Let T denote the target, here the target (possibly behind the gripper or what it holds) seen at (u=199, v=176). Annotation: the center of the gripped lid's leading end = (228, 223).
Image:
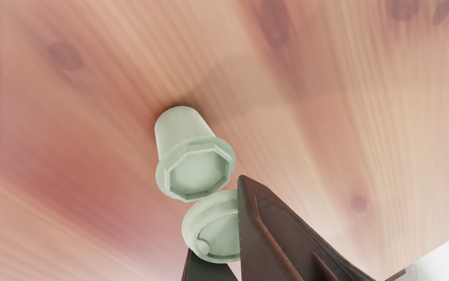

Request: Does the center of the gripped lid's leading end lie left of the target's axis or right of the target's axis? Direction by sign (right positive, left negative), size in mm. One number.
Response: 3.1
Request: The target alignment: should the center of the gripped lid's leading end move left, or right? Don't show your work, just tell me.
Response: left
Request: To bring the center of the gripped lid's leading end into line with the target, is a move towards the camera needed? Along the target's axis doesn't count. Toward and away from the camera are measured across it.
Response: yes
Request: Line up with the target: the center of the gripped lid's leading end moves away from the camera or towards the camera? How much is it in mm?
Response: 7.3 mm towards
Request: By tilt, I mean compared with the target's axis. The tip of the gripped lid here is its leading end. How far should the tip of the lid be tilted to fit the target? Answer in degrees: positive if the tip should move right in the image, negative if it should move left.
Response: -9°
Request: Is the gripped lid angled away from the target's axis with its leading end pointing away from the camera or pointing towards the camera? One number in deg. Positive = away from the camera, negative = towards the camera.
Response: 4
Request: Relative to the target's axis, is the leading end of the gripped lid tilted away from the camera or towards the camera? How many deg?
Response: 4 degrees away
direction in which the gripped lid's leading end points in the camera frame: [-0.17, -0.58, 0.80]
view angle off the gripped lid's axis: 50 degrees
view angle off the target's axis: 45 degrees
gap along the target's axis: 22.1 mm
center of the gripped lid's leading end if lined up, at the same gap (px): (216, 215)
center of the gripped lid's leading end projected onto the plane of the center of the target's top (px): (211, 184)
